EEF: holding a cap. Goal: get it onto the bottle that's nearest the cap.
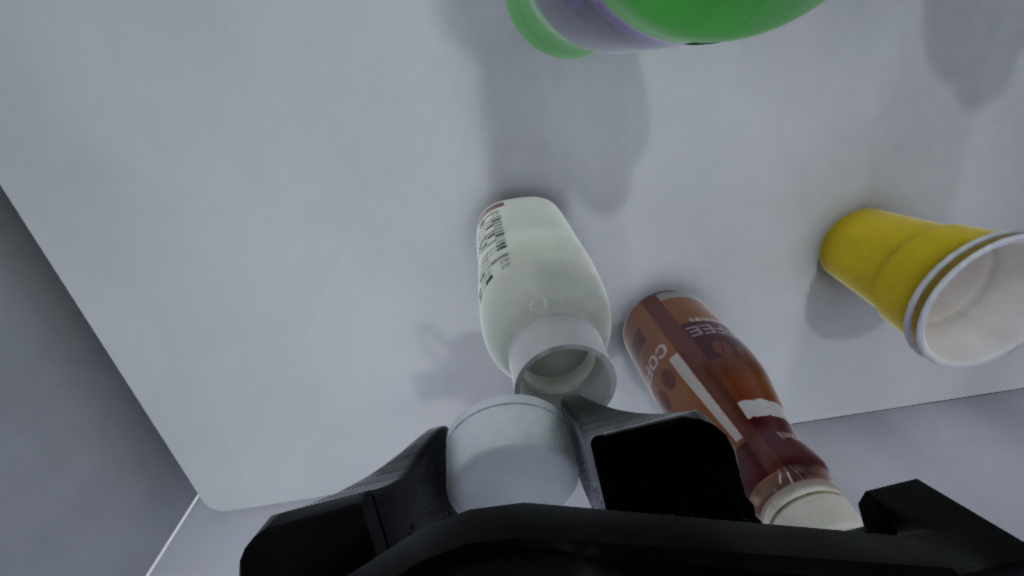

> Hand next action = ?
Tilt the cap's tail end 4° closer to the camera, pivoting on its leading end. Shift the cap 21 mm right and 10 mm closer to the camera. Then guide it straight on.

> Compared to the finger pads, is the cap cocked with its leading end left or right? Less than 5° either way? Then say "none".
none

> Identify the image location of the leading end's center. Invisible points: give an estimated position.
[507, 440]

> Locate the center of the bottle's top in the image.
[565, 387]

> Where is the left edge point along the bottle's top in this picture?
[514, 397]

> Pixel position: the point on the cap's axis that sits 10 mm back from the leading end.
[511, 466]

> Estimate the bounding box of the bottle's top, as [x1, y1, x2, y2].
[514, 344, 617, 427]

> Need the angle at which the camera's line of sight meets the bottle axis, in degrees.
41

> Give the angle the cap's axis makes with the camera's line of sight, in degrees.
49

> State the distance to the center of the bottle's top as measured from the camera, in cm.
14.7 cm

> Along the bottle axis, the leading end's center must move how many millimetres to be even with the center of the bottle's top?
7 mm

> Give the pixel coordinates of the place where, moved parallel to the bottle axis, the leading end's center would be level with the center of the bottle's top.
[506, 424]

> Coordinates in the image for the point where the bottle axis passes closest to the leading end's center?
[570, 402]

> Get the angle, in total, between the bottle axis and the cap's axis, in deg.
4
